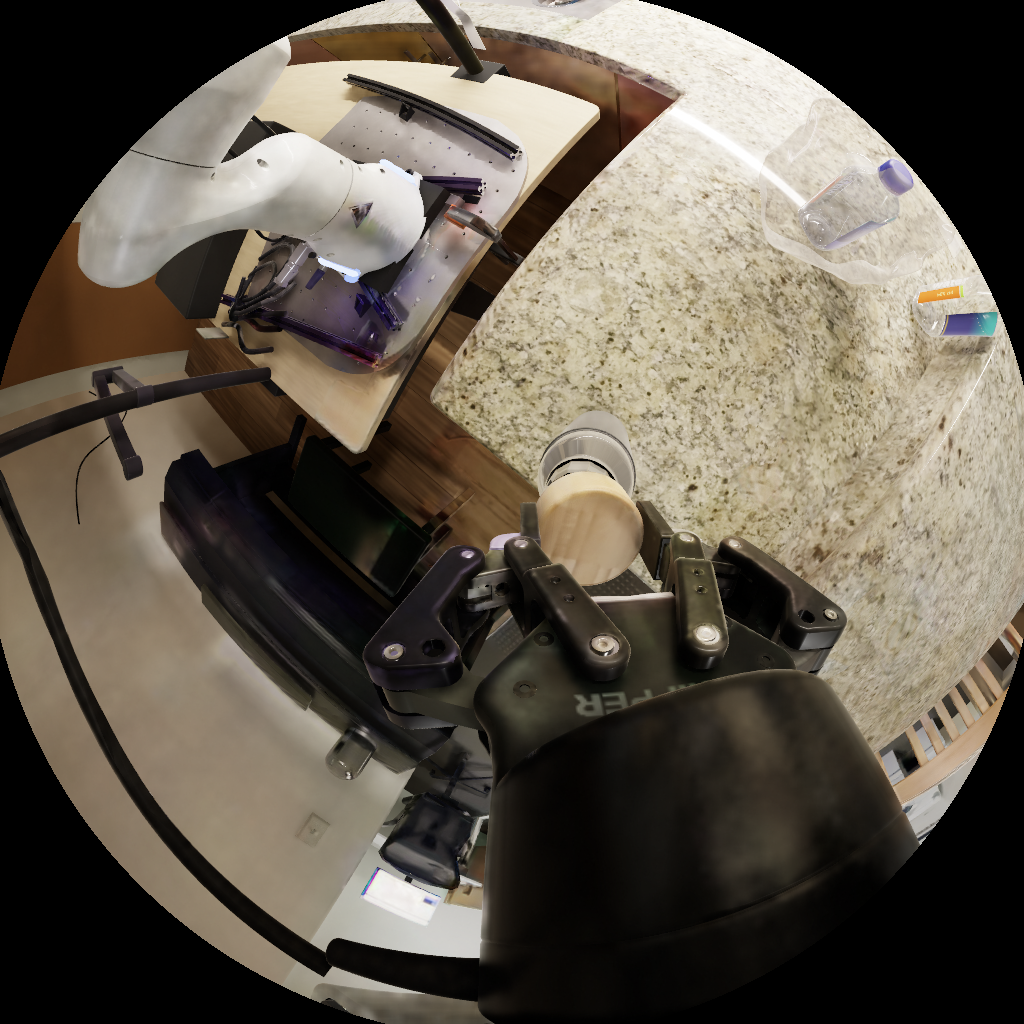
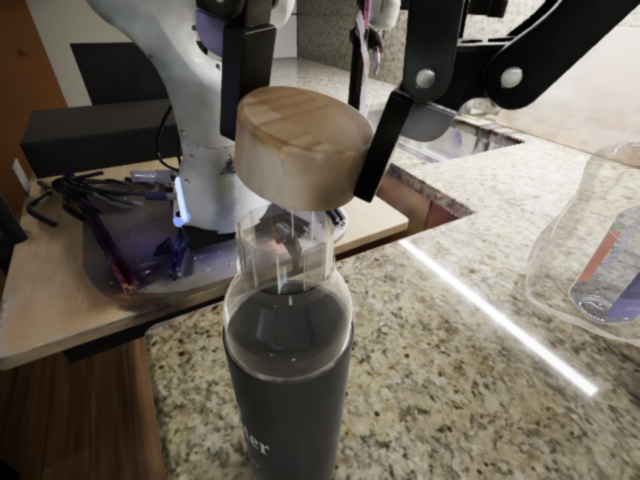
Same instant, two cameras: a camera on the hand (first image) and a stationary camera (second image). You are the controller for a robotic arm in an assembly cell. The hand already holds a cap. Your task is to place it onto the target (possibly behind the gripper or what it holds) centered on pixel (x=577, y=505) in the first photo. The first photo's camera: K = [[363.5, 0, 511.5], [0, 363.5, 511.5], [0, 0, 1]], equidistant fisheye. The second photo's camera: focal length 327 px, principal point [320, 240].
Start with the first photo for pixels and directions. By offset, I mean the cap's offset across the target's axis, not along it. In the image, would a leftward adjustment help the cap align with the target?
Yes
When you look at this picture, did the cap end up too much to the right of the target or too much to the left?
right
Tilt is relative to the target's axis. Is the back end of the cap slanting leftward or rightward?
It slants rightward.
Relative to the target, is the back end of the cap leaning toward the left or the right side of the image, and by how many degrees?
Toward the right side, 15 degrees
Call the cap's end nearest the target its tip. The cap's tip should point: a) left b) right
b
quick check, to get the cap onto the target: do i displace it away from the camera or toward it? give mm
away from the camera, 3.5 mm
